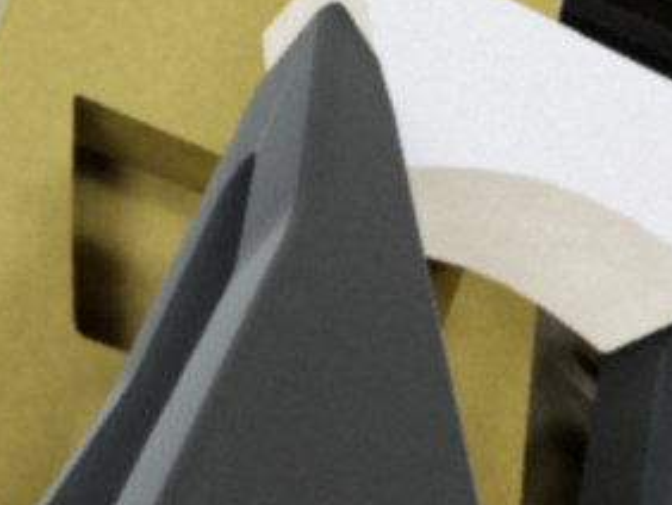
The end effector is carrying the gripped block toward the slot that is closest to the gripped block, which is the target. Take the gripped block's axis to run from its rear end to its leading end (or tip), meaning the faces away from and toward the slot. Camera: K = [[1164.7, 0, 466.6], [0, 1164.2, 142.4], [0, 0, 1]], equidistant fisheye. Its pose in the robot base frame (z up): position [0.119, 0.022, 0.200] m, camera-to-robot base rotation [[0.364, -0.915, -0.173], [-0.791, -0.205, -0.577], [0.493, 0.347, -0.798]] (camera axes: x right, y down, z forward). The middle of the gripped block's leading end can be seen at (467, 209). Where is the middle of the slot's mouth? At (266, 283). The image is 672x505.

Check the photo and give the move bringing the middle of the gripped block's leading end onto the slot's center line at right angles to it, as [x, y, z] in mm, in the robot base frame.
[-1.8, 8.8, 1.6]
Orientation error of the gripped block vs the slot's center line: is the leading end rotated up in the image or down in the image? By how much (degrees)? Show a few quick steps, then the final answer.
Leading end at (467, 209)
10 mm back along its center line: (529, 168)
If it were straight, that would be at (534, 176)
The difference has a component of 9.7 px up in the image
At about 10.94 px/mm, that's 9.7 / 10.94 = 0.9 mm
Its rear end leans asin(0.9 / 10) = 5° that way, so its leading end points down in the image
Final answer: 5° down
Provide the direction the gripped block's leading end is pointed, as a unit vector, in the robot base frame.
[-0.71, -0.05, -0.70]
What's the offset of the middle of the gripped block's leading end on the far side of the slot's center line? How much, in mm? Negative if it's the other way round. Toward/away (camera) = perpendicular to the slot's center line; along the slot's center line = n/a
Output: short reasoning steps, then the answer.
Leading end at (467, 209), slot at (266, 283)
Gap along the axis ≈ 24.6 mm
Pushed straight in, it lands at (335, 274)
Its miss has a component of 65.2 px away from the camera
Scale that way ≈ 7.42 px/mm
Offset = 65.2 / 7.42 = 8.8 mm
Final answer: 8.8
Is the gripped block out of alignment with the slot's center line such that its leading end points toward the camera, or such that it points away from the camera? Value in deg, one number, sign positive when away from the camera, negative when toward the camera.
0
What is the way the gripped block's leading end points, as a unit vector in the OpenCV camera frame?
[-0.56, 0.42, 0.71]
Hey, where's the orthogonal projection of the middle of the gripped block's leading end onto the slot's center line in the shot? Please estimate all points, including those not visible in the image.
(393, 217)
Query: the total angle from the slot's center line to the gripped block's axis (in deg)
5
